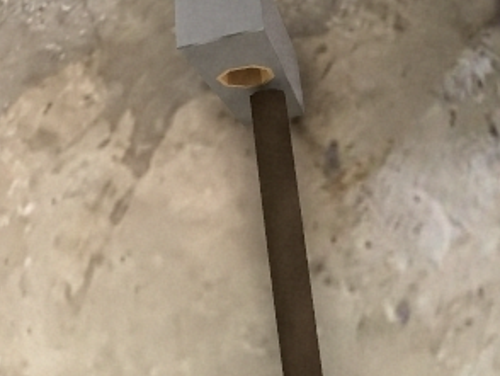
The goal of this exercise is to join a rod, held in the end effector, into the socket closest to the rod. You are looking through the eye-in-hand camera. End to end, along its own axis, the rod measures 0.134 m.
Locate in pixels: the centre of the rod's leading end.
[267, 95]
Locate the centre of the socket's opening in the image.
[245, 77]
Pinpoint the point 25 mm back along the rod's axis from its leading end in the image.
[276, 167]
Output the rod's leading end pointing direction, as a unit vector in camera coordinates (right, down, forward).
[-0.13, -0.99, 0.09]
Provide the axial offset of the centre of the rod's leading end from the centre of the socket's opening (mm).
3
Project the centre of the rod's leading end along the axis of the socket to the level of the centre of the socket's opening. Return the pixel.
[266, 86]
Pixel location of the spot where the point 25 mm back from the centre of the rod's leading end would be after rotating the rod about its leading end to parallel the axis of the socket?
[276, 167]
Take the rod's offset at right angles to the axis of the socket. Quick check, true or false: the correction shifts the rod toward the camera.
True
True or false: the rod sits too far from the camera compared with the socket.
True
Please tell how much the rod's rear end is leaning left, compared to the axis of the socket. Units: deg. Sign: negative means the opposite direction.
0
